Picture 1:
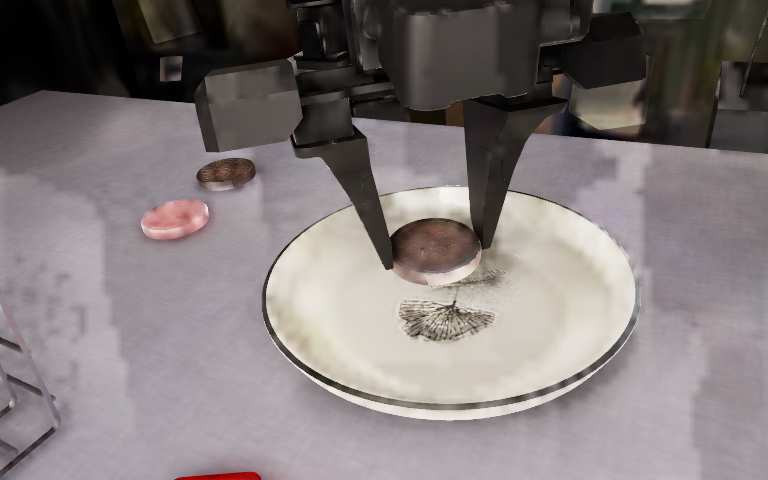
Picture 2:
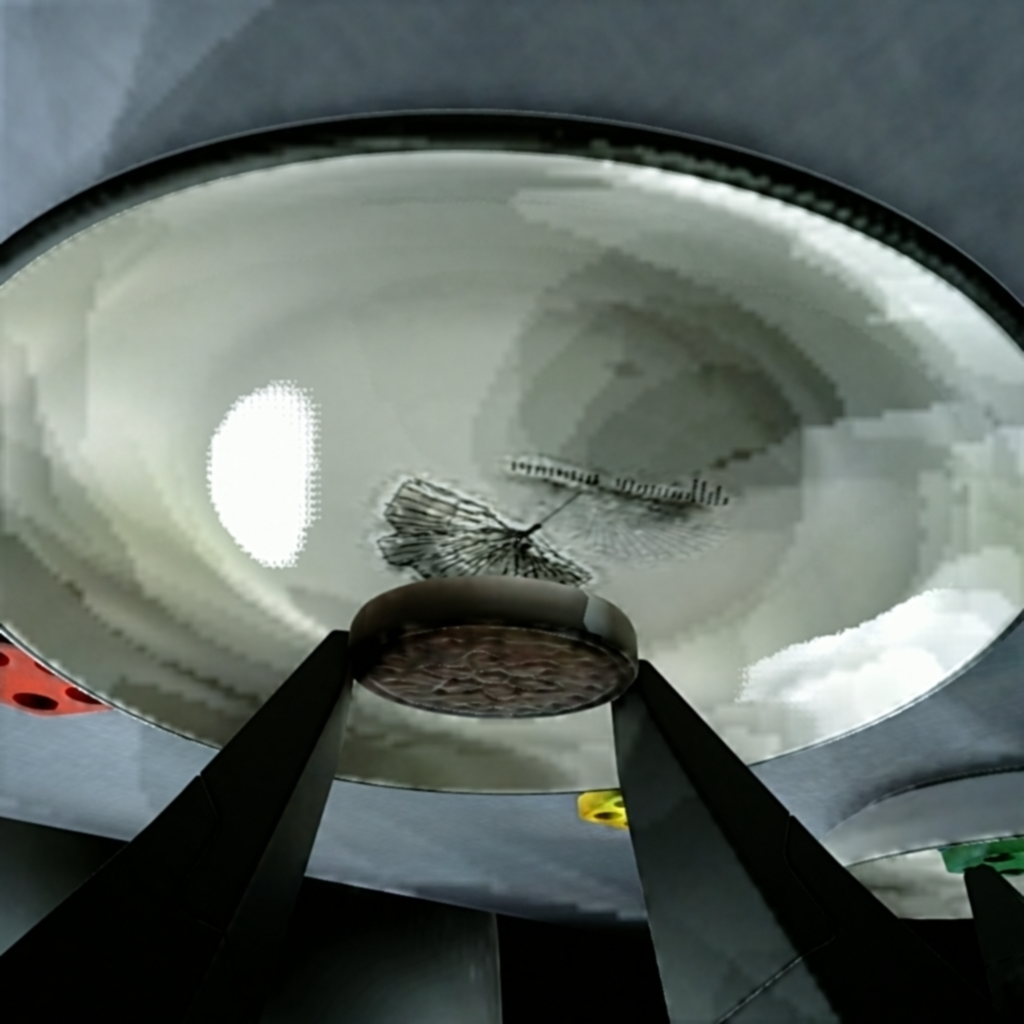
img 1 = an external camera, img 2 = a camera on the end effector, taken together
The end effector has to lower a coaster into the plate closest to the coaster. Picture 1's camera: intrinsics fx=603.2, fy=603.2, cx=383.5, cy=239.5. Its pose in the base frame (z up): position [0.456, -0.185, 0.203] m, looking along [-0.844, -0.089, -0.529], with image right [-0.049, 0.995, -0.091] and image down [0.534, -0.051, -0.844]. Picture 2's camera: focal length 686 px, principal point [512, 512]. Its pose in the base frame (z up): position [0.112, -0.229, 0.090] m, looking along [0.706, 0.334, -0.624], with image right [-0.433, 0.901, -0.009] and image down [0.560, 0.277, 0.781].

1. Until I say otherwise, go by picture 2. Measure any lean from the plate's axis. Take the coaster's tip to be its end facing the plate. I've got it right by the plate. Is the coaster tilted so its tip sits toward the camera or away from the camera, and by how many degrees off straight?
Tip toward the camera, 5°
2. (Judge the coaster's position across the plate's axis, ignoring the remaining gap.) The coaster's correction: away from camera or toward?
Away from the camera.
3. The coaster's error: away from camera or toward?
Toward the camera.
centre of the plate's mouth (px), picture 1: [443, 269]
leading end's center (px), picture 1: [433, 255]
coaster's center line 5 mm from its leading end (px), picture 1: [433, 247]
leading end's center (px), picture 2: [493, 635]
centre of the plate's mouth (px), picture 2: [497, 646]
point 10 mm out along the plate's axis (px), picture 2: [496, 699]
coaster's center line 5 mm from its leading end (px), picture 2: [492, 663]
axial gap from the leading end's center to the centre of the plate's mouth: 3 mm
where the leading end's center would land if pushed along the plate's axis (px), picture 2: [494, 619]
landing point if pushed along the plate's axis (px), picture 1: [433, 260]
